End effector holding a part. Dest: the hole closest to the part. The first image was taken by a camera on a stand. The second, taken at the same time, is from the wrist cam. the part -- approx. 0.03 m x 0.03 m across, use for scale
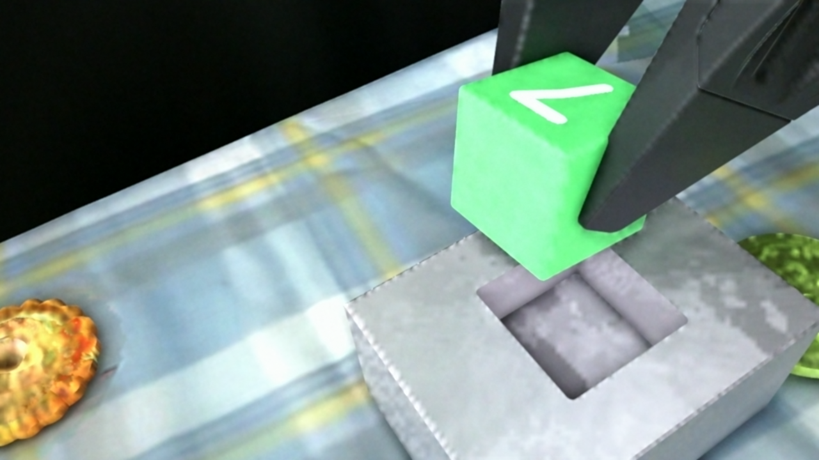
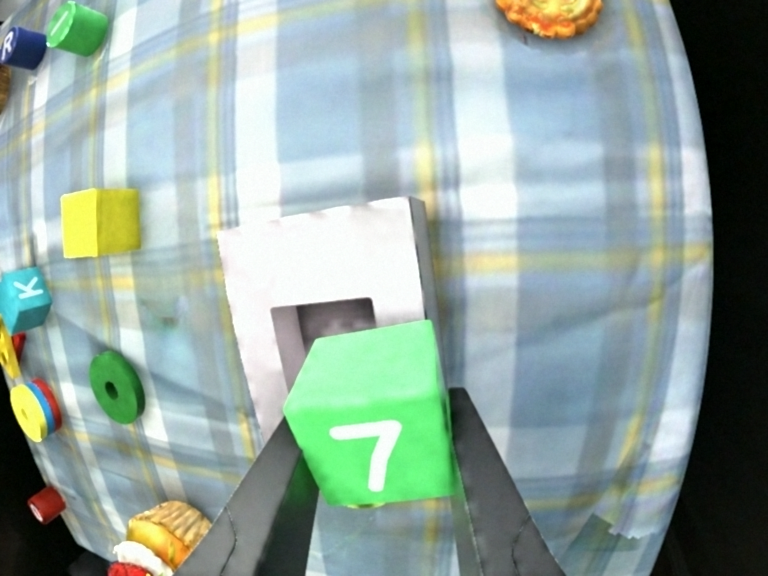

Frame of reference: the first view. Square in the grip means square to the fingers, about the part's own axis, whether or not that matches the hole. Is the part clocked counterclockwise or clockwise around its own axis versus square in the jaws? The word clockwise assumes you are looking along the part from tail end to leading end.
counterclockwise

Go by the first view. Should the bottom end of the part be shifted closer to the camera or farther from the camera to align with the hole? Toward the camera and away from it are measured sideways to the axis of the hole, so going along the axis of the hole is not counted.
closer

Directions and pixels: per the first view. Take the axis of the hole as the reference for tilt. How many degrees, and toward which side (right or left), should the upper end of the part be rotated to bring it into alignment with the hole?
3° to the left

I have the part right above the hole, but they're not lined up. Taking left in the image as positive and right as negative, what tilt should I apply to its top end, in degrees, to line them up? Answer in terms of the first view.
3°

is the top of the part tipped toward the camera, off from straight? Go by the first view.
no

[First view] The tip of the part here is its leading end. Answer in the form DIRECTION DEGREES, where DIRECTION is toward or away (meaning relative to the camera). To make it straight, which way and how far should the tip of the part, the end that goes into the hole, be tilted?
away 11

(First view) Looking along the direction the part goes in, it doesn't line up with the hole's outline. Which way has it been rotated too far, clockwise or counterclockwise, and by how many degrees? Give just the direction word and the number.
counterclockwise 3

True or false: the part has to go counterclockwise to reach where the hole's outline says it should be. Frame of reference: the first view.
False.

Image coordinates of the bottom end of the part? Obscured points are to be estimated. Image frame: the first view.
(544, 218)

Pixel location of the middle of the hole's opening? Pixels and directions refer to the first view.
(578, 305)

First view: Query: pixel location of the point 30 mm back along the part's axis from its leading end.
(567, 95)

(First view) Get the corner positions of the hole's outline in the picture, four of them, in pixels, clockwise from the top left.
(473, 291), (585, 226), (690, 320), (571, 402)

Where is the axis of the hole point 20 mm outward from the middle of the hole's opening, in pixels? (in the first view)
(590, 246)

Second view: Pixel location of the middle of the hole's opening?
(327, 355)

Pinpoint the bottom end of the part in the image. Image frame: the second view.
(385, 378)

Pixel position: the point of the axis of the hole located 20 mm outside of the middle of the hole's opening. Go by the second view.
(301, 382)

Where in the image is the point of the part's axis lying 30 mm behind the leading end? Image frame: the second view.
(374, 458)

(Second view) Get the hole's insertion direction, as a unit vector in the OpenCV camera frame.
[0.19, -0.18, 0.96]

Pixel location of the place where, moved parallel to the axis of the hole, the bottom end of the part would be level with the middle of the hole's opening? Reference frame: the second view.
(390, 367)

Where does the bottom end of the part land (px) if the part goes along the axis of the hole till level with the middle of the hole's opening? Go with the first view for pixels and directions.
(541, 241)
